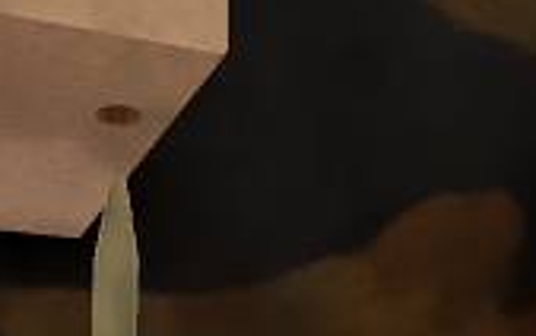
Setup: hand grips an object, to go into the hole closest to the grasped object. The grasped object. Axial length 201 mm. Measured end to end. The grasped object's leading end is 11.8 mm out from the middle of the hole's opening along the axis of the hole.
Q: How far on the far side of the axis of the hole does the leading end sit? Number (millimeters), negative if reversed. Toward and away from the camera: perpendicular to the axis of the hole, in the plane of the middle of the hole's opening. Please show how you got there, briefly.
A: Leading end at [118, 176], hole at [118, 115]
Gap along the axis ≈ 11.8 mm
Pushed straight in, it lands at [121, 102]
Its miss has a component of 13.1 px closer to the camera
Scale that way ≈ 2.83 px/mm
Offset = 13.1 / 2.83 = 4.6 mm
Final answer: -4.6

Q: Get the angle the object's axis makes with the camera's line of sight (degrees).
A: 71 degrees

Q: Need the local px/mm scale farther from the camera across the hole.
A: 2.7

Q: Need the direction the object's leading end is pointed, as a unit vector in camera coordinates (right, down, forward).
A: [-0.02, -0.96, 0.28]

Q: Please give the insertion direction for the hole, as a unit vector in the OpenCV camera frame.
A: [0.00, -0.95, 0.32]
